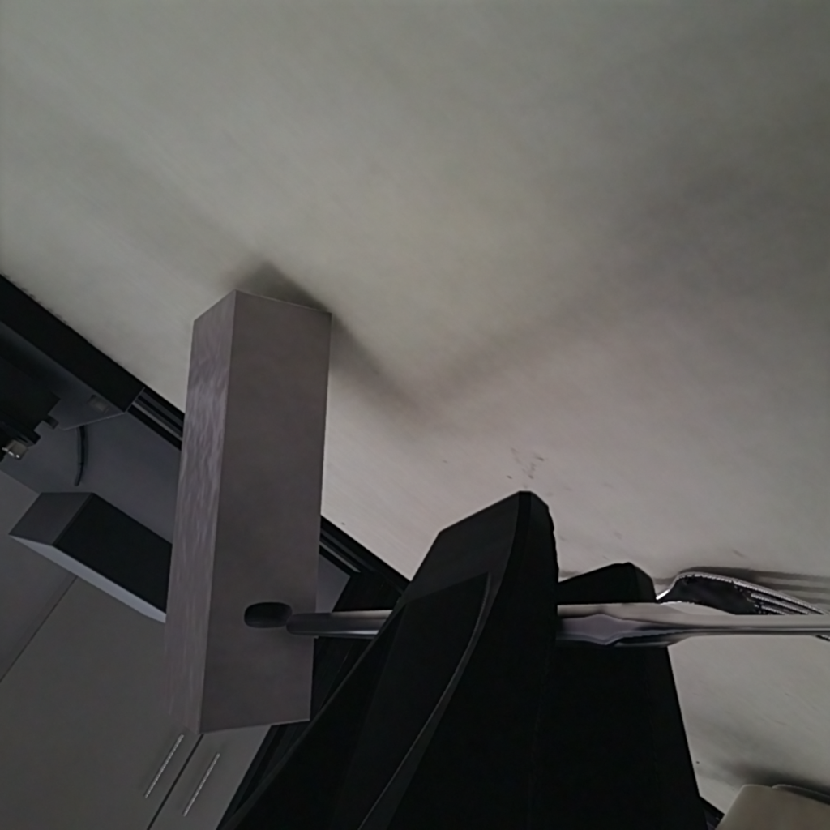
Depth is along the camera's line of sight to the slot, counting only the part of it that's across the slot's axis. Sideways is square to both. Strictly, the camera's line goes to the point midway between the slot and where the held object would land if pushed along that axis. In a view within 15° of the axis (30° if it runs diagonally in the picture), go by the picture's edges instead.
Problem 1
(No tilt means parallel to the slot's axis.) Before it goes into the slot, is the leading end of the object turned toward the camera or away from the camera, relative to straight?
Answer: away

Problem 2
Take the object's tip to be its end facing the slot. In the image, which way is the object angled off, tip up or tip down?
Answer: Tip down

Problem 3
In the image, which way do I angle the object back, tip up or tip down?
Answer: Tip up

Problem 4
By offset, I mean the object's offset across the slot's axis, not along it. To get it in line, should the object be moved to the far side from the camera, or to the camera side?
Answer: To the camera side, 7 mm.

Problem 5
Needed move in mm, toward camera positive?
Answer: 7 mm
